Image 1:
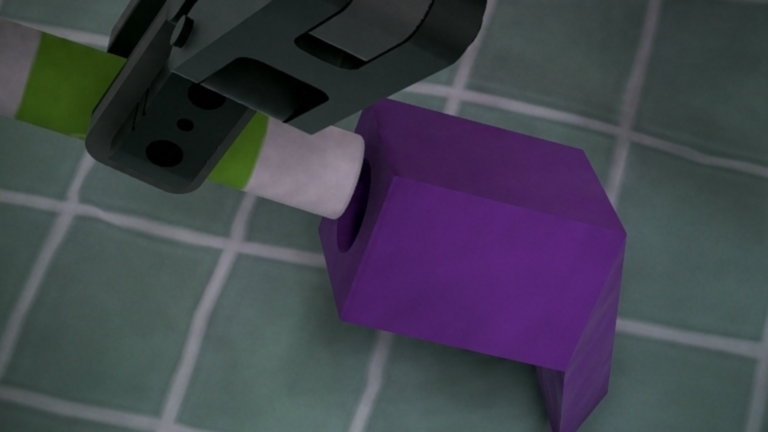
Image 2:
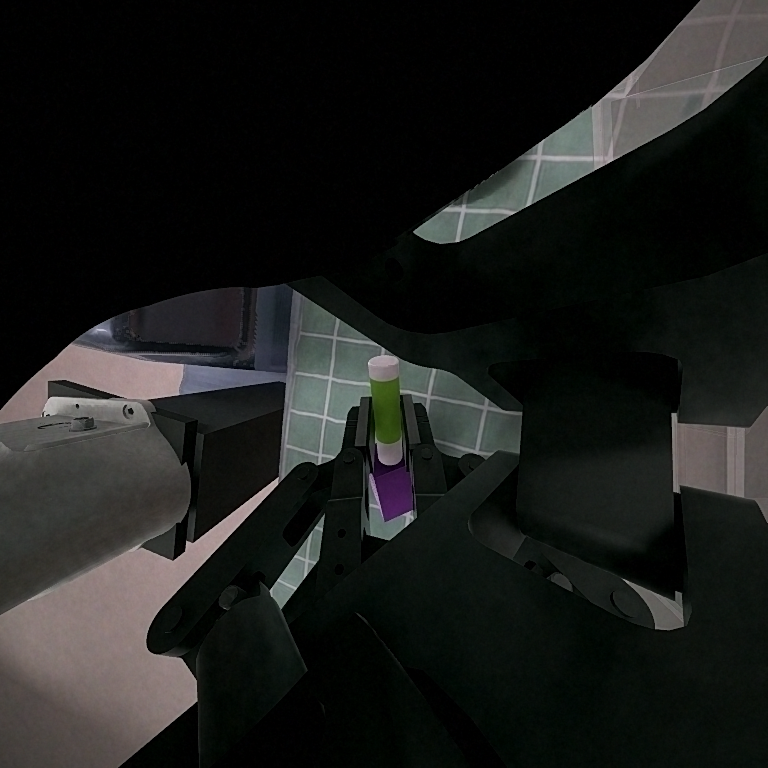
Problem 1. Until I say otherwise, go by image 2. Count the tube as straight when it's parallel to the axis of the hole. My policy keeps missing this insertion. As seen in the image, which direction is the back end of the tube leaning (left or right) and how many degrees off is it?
Right, 4.7 degrees
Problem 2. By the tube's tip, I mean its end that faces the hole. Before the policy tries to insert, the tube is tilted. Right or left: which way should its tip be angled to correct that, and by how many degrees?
Right, 4.7 degrees
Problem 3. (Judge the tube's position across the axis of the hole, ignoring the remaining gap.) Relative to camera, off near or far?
Near
